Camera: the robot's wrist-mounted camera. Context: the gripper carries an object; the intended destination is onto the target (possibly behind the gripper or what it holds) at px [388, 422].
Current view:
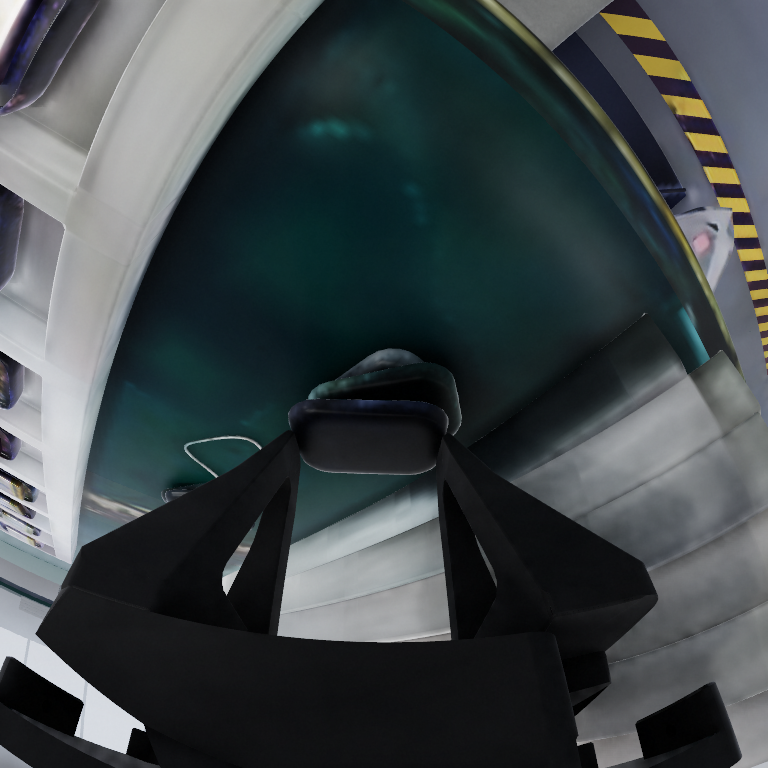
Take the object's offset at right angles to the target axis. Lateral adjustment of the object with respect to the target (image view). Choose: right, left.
Right
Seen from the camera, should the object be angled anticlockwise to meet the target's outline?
Yes
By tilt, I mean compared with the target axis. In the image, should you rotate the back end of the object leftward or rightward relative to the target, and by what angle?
Rightward, 3.3°
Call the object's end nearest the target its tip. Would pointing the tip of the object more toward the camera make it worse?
Yes
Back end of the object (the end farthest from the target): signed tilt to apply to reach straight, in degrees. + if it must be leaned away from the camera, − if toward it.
-2.9°
